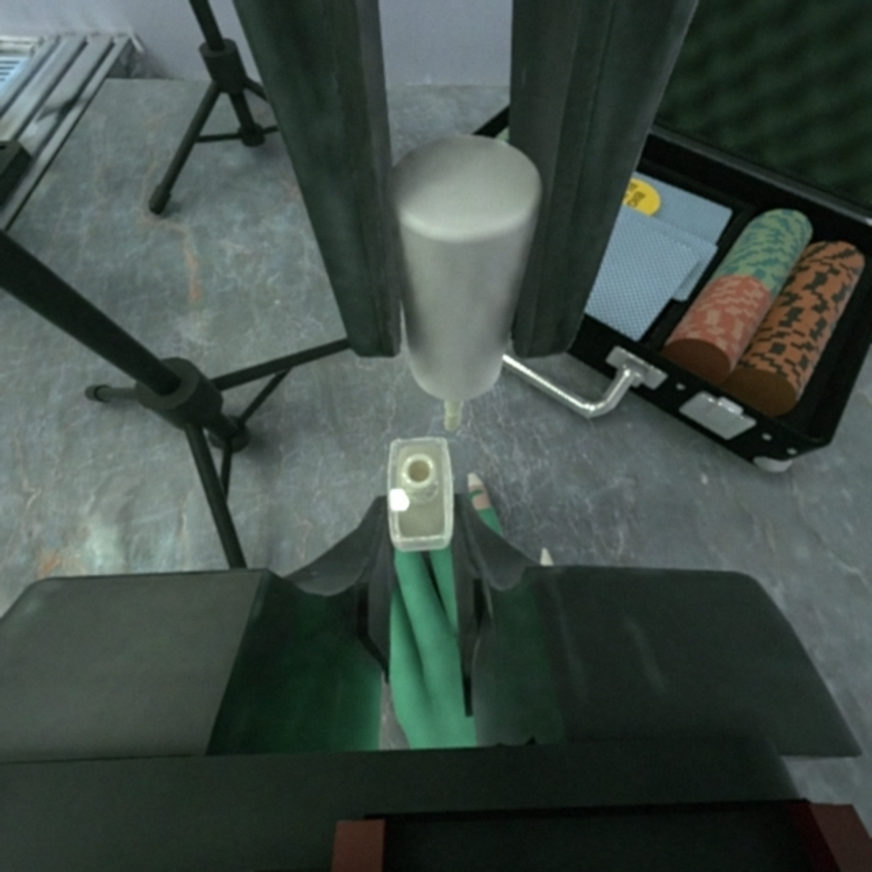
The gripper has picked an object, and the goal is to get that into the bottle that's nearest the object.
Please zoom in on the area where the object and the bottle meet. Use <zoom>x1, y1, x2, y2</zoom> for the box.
<zoom>370, 380, 540, 550</zoom>
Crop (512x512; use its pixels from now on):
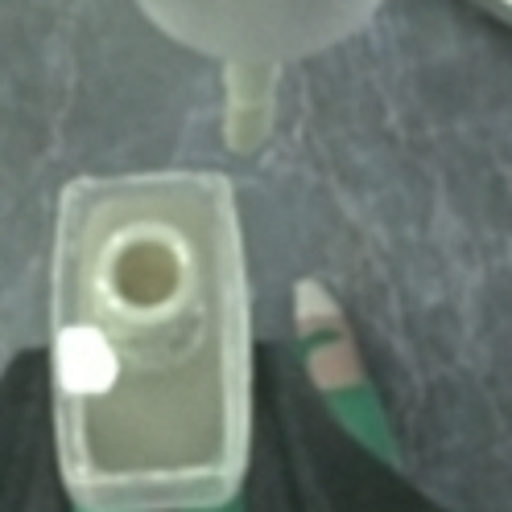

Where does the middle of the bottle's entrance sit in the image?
[147, 273]

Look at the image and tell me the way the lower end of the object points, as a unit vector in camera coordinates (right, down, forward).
[0.02, 0.39, 0.92]

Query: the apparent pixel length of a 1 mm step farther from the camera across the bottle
9.7

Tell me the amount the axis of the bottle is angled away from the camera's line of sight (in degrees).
18.0

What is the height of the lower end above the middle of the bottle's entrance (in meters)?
0.027

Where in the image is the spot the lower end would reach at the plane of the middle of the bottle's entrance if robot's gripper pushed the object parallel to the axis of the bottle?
[236, 252]

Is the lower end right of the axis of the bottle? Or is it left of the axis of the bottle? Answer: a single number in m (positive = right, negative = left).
0.009

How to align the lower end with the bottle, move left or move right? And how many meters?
0.009 m left

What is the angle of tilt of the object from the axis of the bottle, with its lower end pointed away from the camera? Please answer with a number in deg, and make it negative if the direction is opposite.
-0.1

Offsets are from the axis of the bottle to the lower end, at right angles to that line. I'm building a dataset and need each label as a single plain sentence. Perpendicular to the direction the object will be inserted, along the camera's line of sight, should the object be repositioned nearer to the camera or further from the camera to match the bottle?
It should be repositioned nearer to the camera.

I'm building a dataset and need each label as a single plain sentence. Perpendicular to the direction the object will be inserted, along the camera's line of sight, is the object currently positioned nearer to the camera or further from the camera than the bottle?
It is positioned further from the camera.
